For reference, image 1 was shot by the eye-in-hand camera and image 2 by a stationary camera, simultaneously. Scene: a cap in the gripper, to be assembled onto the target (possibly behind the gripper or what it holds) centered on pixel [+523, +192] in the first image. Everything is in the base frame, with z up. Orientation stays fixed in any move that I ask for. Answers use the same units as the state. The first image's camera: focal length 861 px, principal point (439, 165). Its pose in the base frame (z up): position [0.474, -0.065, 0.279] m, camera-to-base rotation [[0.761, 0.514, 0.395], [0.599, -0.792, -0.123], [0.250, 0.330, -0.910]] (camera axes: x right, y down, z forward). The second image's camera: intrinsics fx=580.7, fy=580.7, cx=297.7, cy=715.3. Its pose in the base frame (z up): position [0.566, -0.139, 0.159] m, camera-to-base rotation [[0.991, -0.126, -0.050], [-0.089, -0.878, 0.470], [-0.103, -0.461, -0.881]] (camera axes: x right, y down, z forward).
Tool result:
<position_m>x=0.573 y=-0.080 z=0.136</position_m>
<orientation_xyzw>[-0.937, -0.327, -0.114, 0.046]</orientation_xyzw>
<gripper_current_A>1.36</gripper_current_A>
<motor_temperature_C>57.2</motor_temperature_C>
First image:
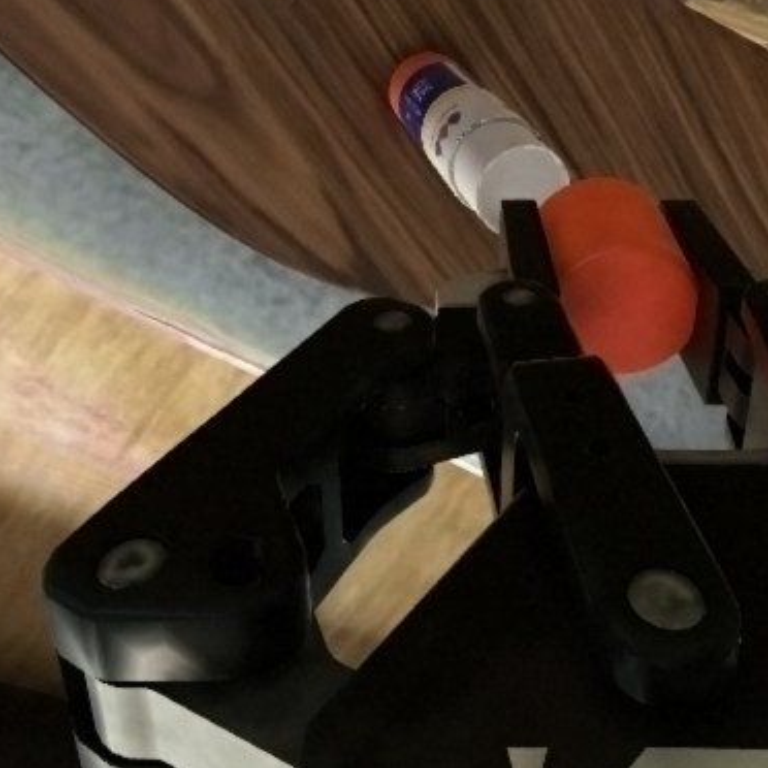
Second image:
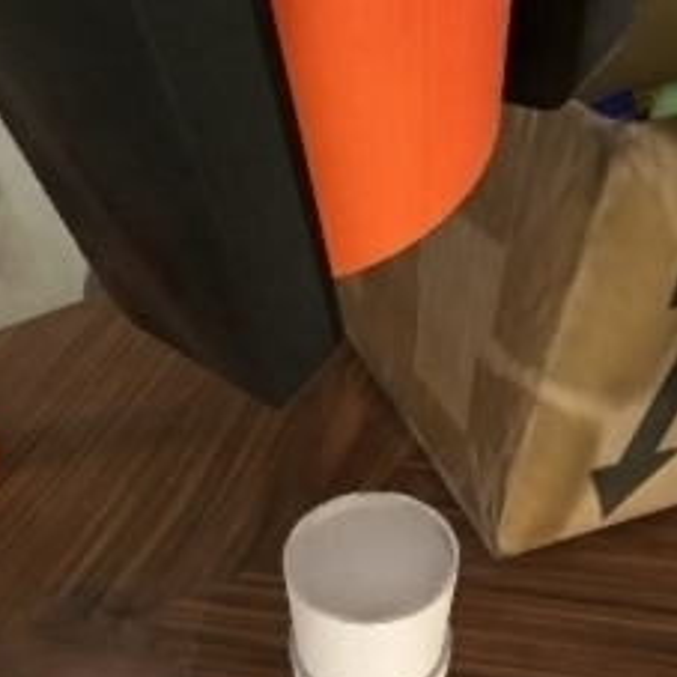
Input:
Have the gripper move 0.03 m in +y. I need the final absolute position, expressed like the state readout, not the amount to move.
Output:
x=0.573 y=-0.050 z=0.136

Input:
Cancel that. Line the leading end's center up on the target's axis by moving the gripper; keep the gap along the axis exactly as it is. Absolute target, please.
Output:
x=0.576 y=-0.085 z=0.136
